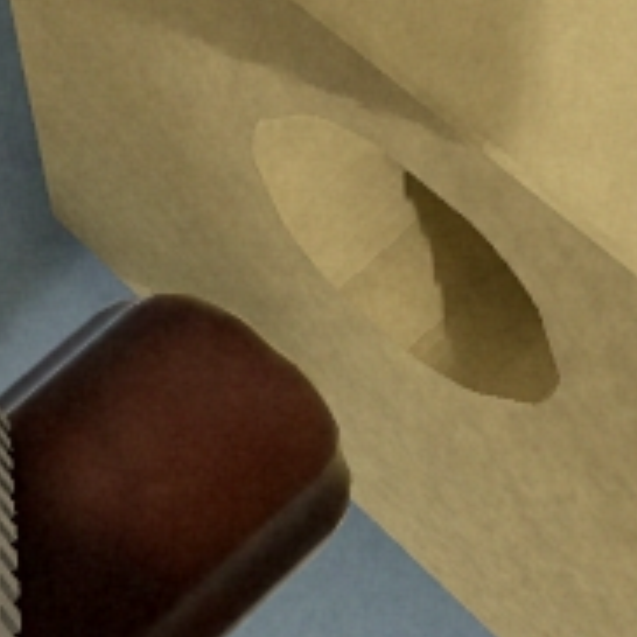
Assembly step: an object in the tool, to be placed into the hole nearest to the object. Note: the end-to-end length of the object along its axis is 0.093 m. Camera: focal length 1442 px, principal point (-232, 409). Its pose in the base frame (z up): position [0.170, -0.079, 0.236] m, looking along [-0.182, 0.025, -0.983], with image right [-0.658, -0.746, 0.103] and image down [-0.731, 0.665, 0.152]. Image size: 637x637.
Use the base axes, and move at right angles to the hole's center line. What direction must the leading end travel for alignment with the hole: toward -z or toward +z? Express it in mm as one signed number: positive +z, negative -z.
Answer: 2.0
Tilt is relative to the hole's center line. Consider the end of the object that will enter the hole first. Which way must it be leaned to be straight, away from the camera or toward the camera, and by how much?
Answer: Toward the camera, 11°
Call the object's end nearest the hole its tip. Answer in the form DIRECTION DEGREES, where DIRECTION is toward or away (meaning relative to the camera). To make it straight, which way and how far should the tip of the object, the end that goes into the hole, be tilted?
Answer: toward 11
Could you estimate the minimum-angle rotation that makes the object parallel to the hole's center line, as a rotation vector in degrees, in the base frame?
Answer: [-11, 0, 4]
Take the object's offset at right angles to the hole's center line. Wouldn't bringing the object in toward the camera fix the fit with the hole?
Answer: Yes
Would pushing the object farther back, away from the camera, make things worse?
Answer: Yes
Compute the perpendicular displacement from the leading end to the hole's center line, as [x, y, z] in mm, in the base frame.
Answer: [0.8, 0.0, 2.0]
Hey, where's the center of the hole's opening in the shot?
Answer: (395, 260)
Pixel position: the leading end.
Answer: (253, 385)
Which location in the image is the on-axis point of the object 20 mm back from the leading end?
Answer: (80, 540)
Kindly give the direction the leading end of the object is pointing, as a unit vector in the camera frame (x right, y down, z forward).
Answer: [0.76, -0.63, 0.17]
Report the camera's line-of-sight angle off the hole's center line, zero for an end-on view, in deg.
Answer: 70°
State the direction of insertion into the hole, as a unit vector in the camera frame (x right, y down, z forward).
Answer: [0.75, -0.67, -0.02]
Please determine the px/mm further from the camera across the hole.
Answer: 4.4
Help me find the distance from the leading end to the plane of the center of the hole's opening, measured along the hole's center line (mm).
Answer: 14.8 mm
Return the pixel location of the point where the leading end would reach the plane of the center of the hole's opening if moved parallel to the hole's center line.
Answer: (387, 266)
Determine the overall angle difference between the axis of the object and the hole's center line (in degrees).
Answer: 11°
